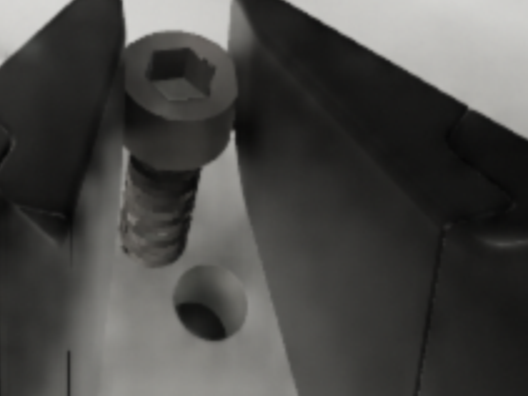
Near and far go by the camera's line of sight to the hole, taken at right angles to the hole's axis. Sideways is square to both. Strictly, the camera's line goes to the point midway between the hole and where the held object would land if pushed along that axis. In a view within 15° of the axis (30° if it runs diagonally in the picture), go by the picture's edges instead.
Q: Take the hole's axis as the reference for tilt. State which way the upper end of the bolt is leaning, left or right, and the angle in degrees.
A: Left, 6.2 degrees
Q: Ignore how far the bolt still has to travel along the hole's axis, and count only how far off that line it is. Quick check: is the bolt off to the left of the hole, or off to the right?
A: It's off to the left.
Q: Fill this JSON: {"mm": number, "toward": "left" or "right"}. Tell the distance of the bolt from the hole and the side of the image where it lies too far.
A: {"mm": 9, "toward": "left"}
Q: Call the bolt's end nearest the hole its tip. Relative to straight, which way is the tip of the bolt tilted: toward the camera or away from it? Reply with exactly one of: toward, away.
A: toward
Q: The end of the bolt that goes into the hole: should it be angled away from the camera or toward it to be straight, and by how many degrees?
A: Away from the camera, 11.4°
